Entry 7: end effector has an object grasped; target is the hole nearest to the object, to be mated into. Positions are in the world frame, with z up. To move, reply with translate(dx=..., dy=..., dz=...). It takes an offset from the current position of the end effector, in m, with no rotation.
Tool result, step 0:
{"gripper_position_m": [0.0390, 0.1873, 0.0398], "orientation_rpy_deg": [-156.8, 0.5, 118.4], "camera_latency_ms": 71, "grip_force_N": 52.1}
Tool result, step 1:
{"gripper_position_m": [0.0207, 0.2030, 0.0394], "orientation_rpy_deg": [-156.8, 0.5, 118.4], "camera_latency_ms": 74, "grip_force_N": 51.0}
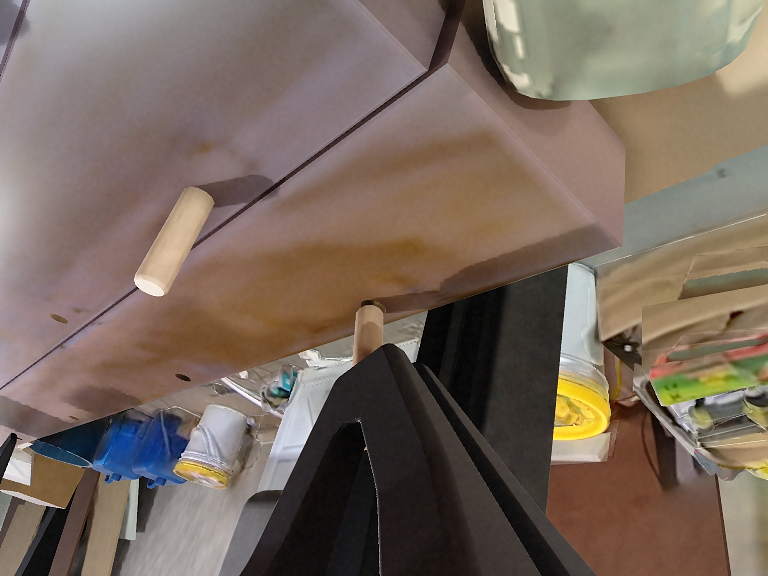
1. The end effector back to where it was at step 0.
translate(dx=0.0183, dy=-0.0157, dz=0.0004)

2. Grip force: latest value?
51.0 N
